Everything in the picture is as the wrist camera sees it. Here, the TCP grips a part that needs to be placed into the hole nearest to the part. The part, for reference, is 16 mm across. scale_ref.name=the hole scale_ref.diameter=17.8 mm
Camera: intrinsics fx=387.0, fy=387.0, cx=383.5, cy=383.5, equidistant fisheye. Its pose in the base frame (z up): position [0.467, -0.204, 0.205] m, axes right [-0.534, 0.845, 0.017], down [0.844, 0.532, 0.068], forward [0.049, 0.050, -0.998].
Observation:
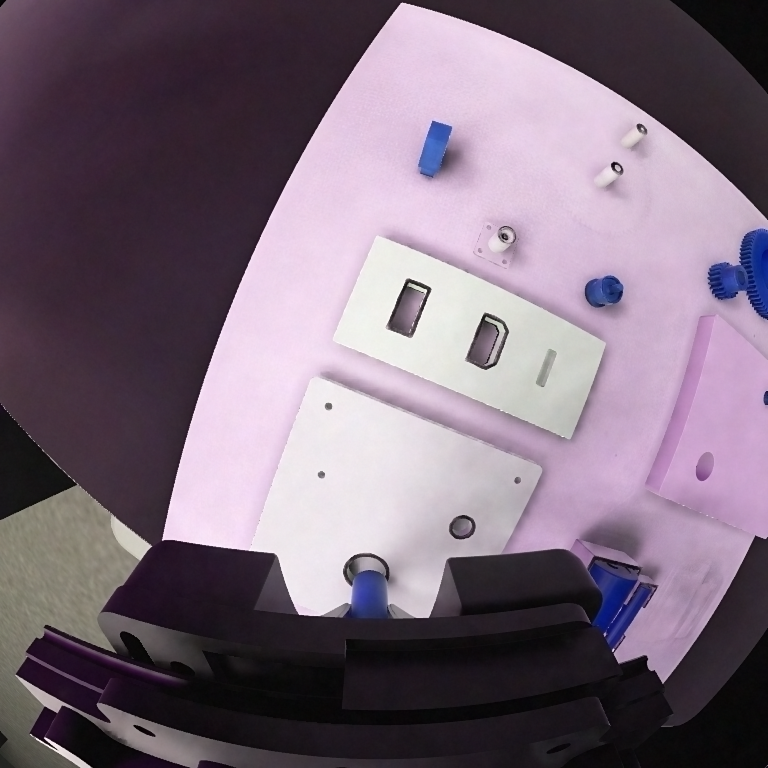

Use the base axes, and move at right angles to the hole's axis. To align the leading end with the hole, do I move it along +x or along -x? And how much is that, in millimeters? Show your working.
Move right ≈ -1.9 mm, along [-0.49, 0.87, 0.00]
Move farther from the camera ≈ -3.6 mm, along [0.87, 0.49, 0.00]
x: -1.9 × -0.49 + -3.6 × 0.87 = -2.2 mm
Final answer: -x, 2.2 mm

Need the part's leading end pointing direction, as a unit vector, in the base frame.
[0.00, 0.00, -1.00]

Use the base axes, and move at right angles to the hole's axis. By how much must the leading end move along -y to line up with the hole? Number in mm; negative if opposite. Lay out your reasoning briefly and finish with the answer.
Move right ≈ -1.9 mm, along [-0.49, 0.87, 0.00]
Move farther from the camera ≈ -3.6 mm, along [0.87, 0.49, 0.00]
y: -1.9 × 0.87 + -3.6 × 0.49 = -3.4 mm
Final answer: 3.4

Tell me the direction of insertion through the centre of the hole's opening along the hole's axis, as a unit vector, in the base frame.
[0.00, 0.00, -1.00]

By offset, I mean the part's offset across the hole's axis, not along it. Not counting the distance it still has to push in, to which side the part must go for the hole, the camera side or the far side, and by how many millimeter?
To the camera side, 3.6 mm.

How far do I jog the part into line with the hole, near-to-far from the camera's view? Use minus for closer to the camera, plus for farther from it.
-3.6 mm

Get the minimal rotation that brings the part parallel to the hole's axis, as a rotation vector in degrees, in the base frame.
[0, 0, 0]

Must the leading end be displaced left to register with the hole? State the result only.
yes

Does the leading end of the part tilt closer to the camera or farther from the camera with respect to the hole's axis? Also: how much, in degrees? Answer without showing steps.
0°
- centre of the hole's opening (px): (366, 573)
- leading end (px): (370, 583)
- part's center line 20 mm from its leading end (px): (369, 608)
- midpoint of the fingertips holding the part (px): (367, 611)
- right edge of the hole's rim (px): (385, 573)
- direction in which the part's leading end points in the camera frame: [-0.02, -0.07, 1.00]
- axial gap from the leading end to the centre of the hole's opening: 3.7 mm
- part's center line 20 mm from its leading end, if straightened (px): (369, 608)
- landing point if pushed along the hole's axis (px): (370, 579)
